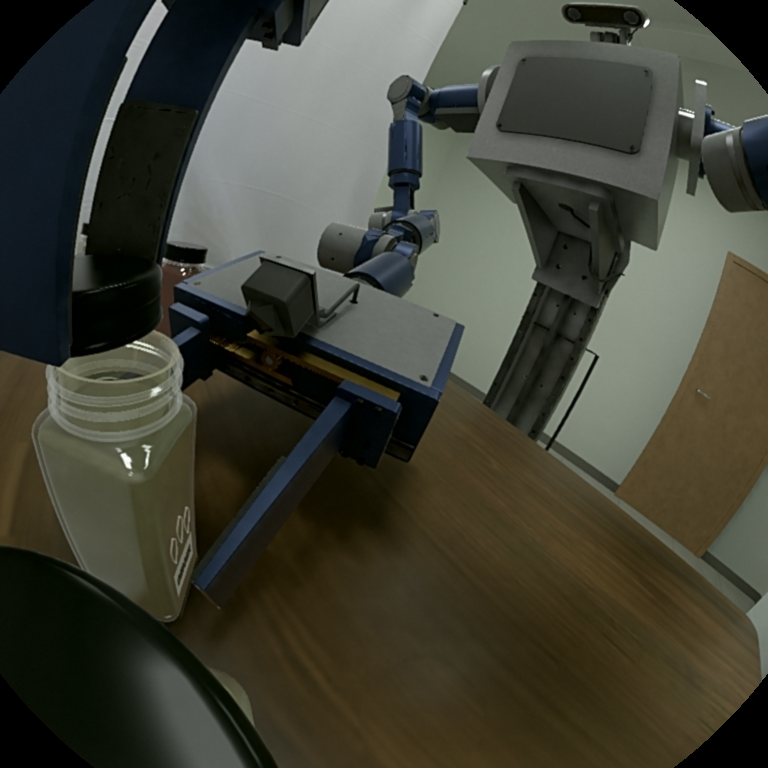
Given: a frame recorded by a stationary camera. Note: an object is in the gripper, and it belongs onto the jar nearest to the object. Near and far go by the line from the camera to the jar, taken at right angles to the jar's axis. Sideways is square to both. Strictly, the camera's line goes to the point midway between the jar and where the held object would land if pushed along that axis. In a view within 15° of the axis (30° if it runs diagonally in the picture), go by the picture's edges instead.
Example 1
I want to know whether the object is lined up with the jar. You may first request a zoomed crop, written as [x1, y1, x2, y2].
[0, 220, 290, 510]
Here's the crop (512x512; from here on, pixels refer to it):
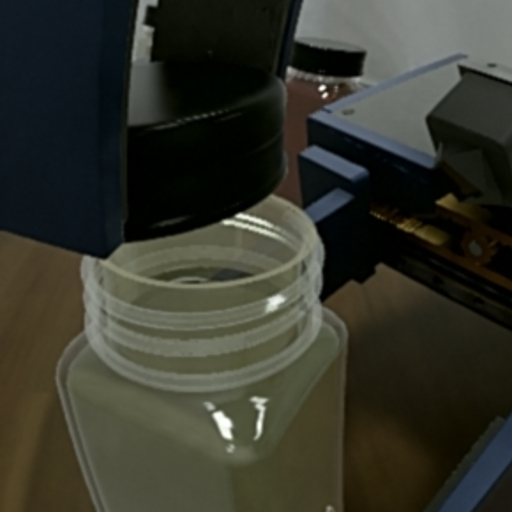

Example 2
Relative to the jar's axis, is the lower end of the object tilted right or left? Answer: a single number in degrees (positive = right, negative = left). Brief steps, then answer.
Lower end at (154,177)
10 mm back along its center line: (151,107)
If it were straight, that would be at (159,106)
The difference has a component of 7.2 px left
At about 6.61 px/mm, that's 7.2 / 6.61 = 1.1 mm
Its top leans asin(1.1 / 10) = 6° that way, so its lower end points right
Answer: 6
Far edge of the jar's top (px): (199,181)
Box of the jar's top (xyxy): [84, 181, 317, 289]
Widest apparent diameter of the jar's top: 233 px
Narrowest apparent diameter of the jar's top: 107 px
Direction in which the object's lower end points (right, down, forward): [-0.27, 0.86, 0.44]
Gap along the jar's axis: 5.4 mm
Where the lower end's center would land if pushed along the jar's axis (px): (153,213)
